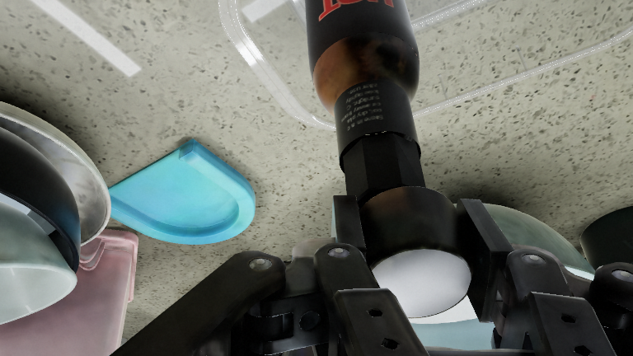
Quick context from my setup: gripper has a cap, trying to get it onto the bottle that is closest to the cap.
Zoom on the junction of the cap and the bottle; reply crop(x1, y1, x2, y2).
crop(250, 70, 500, 320)
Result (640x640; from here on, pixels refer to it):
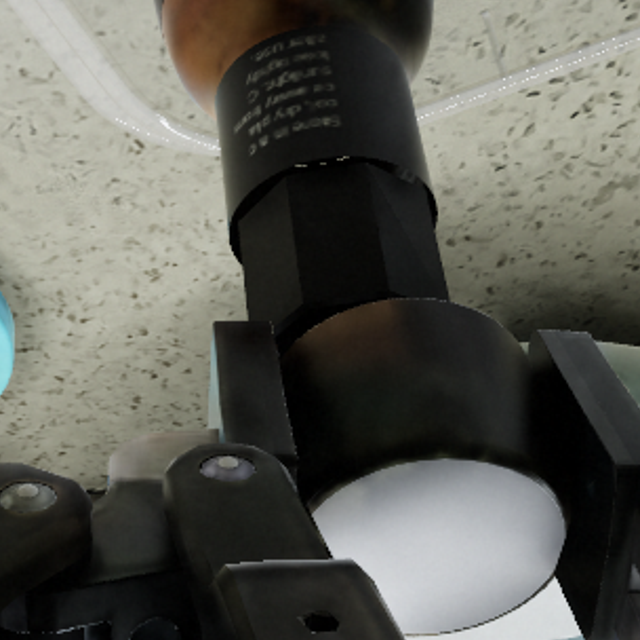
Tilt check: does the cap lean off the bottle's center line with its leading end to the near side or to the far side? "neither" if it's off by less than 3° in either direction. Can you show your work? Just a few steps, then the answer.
If it were straight, the cap would be seen about 58° from end-on
It's seen about 45° from end-on
Its tail end leans 58 - 45 = 13° to the near side, so its leading end points to the far side
Answer: far side
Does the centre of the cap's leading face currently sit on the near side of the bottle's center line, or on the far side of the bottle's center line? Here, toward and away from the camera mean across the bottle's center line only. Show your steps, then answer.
Leading end at (397, 397), bottle at (354, 355)
Gap along the axis ≈ 8.9 mm
Pushed straight on, it lands at (387, 340)
Its miss has a component of 10.3 px to the near side
Scale that way ≈ 4.26 px/mm
Offset = 10.3 / 4.26 = 2.4 mm
Answer: near side
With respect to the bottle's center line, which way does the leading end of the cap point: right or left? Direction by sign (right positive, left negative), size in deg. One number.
0
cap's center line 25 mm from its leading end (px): (426, 554)
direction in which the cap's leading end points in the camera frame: [0.00, -0.64, 0.77]
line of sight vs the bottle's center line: 56°
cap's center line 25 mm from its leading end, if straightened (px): (430, 580)
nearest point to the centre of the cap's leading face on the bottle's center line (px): (363, 412)
